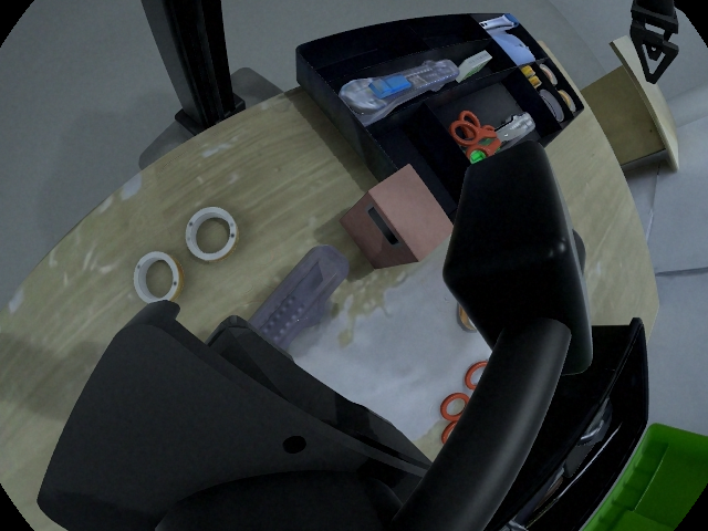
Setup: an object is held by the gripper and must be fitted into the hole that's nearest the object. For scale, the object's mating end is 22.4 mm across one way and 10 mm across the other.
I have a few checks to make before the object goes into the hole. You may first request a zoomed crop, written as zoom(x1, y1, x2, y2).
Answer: zoom(180, 100, 440, 360)
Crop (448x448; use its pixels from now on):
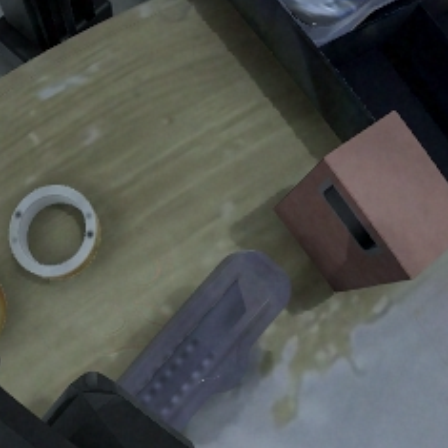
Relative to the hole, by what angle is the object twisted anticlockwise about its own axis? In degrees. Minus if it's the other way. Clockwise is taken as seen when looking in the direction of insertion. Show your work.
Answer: Across its leading end, its midline runs from (255, 247) to (286, 279)
Matched to the hole, that would run from (253, 247) to (288, 279)
So it's rolled about 15° clockwise
Answer: -15
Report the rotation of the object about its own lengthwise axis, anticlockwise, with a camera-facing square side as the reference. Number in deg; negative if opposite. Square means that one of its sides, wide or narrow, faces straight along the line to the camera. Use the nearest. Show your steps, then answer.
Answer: Across its leading end, its midline runs from (255, 247) to (286, 279)
Square to the camera, that would run from (253, 247) to (289, 279)
So it's rolled about 20° clockwise
Answer: -20
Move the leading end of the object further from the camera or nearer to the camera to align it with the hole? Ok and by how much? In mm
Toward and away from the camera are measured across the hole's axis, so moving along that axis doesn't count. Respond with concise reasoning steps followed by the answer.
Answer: Leading end at (271, 263), hole at (349, 219)
Gap along the axis ≈ 26.3 mm
Pushed straight in, it lands at (334, 215)
Its miss has a component of 9.0 px further from the camera
Scale that way ≈ 1.27 px/mm
Offset = 9.0 / 1.27 = 7.1 mm
Answer: 7.1 mm nearer
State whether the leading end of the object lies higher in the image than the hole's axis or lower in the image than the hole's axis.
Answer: Higher
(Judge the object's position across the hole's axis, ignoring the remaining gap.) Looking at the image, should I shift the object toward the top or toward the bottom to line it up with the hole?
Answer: Shift it toward the bottom of the image.
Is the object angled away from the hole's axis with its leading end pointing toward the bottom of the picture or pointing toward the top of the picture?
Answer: Up
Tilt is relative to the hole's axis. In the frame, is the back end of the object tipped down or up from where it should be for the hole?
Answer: down
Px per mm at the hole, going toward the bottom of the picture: 3.3
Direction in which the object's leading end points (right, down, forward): [0.62, -0.74, 0.25]
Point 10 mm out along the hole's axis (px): (325, 237)
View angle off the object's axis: 76 degrees
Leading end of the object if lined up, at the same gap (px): (283, 269)
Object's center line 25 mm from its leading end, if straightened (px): (206, 313)
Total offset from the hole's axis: 8.0 mm
